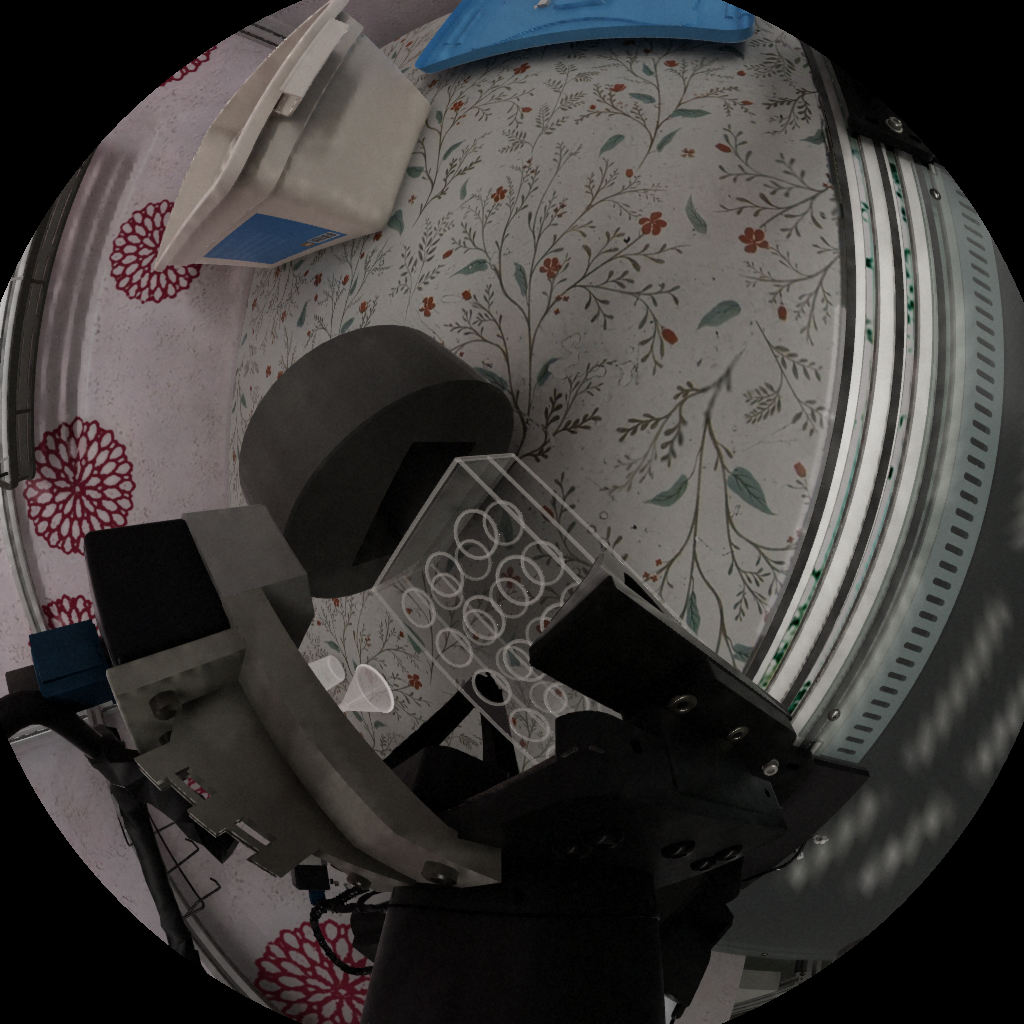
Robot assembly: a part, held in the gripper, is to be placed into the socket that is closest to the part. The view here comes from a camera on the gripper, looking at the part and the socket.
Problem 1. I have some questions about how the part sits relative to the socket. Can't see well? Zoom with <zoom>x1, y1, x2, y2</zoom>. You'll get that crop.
<zoom>130, 180, 610, 660</zoom>
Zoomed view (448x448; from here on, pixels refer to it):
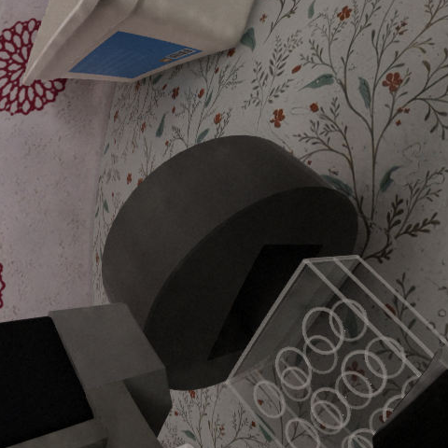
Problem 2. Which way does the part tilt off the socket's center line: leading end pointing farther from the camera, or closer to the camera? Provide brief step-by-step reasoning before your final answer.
If it were straight, the part would be seen about 68° from end-on
It's seen about 71° from end-on
Its tail end leans 71 - 68 = 3° farther from the camera, so its leading end points closer to the camera
=> closer
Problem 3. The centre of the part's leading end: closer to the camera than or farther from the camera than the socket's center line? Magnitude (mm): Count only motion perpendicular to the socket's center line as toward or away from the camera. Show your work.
Leading end at (289, 319), socket at (263, 303)
Gap along the axis ≈ 24.7 mm
Pushed straight in, it lands at (257, 284)
Its miss has a component of 17.7 px closer to the camera
Scale that way ≈ 0.93 px/mm
Offset = 17.7 / 0.93 = 19.0 mm
=> closer, 19.0 mm
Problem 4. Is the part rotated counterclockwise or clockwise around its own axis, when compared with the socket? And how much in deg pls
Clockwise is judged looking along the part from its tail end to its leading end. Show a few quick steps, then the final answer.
Across its leading end, its midline runs from (254, 369) to (334, 255)
Matched to the socket, that would run from (255, 369) to (333, 255)
So it's rolled about 1° clockwise
=> clockwise, 1°
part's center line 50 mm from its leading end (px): (364, 399)
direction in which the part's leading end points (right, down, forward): [-0.69, -0.69, 0.22]
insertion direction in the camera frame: [-0.69, -0.67, 0.27]
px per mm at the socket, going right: 1.9
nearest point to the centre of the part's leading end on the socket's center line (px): (292, 335)
